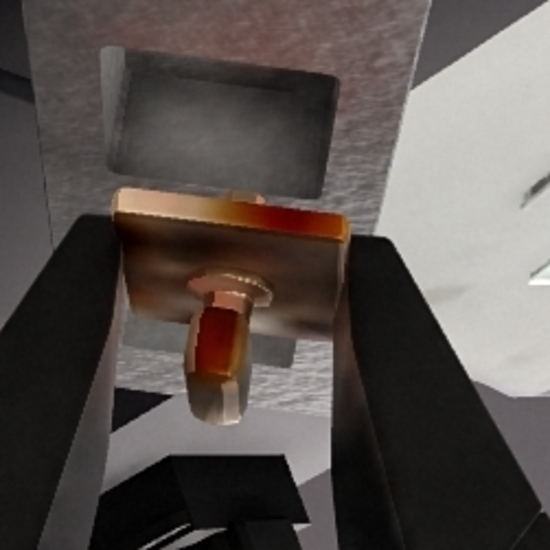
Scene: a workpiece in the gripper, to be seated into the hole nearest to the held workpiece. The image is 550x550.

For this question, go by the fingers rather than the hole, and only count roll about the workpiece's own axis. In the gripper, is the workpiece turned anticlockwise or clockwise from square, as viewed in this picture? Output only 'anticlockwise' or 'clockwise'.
anticlockwise
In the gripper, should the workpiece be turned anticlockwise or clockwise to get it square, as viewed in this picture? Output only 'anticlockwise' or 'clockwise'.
clockwise
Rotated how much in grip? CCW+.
+4°
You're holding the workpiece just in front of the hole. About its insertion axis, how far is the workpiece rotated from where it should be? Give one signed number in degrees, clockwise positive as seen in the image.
-3°
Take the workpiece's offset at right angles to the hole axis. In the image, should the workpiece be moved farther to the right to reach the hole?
No
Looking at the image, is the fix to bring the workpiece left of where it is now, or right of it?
The fix is to bring it left.
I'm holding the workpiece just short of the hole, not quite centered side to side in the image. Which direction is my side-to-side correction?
Leftward.
